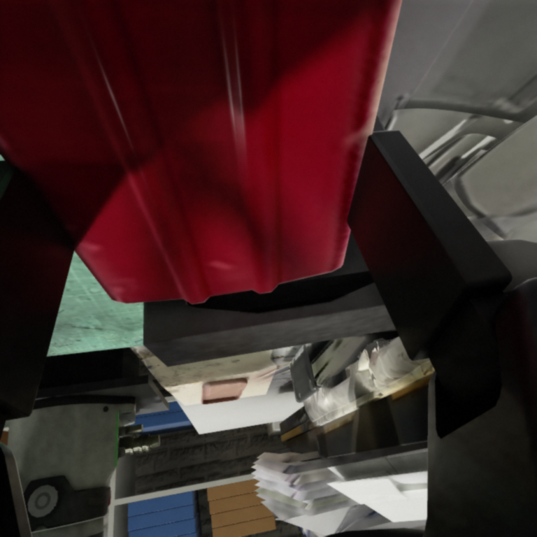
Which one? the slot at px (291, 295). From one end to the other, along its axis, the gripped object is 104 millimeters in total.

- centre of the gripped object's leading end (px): [231, 290]
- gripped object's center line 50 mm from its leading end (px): [192, 118]
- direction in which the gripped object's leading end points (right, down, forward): [0.04, 0.59, 0.81]
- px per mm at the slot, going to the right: 3.3
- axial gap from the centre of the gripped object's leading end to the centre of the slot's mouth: 12.4 mm
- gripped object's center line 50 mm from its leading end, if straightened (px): [193, 144]
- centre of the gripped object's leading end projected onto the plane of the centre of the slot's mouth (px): [235, 308]
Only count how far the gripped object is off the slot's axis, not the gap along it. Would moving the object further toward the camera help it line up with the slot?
No
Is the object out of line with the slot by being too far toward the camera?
Yes
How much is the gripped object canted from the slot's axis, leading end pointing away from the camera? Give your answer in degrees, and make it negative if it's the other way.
-7
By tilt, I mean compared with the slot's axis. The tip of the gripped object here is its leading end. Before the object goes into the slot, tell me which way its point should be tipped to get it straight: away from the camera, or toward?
Away
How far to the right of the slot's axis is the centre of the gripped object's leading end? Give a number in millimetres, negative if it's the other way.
-17.2
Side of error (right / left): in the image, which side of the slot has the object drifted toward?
Left
